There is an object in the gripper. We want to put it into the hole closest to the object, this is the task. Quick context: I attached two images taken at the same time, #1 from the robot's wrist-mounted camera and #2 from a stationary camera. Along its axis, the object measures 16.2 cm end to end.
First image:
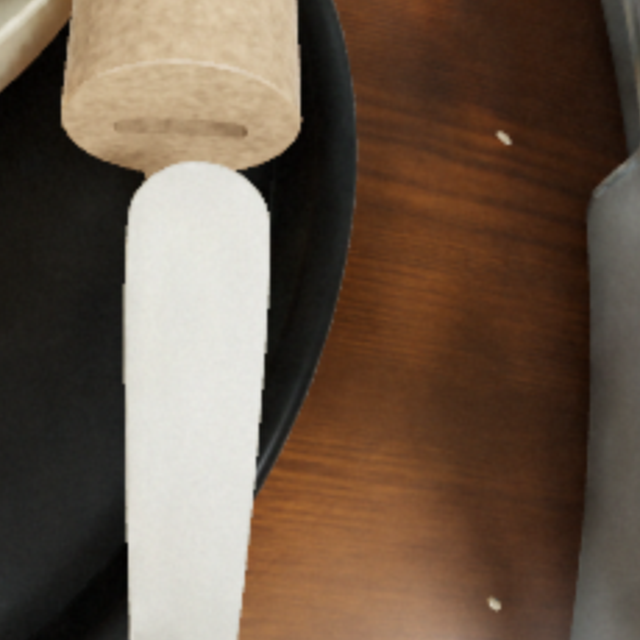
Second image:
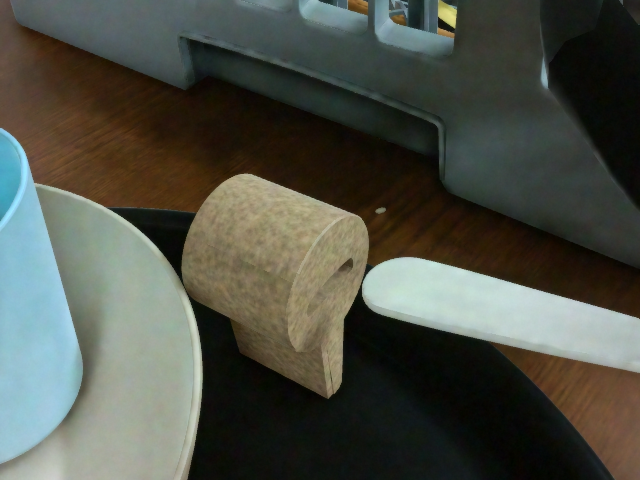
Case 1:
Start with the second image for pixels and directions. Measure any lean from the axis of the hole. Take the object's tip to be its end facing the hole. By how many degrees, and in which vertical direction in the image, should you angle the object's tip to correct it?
6° up
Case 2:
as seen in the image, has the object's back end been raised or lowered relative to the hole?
it's been raised.
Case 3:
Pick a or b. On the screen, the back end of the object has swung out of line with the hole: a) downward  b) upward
b
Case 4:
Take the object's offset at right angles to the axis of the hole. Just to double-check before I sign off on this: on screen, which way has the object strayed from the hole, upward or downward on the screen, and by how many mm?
Upward, 6.6 mm
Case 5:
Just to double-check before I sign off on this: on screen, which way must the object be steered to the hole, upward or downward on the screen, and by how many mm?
Downward, 6.6 mm
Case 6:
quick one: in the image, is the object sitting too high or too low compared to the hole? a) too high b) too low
a
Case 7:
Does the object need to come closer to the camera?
No.
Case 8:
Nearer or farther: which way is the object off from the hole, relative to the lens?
Nearer
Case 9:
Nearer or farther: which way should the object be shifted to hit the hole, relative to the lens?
Farther
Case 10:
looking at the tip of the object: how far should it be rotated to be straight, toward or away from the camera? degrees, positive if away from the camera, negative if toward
-8°
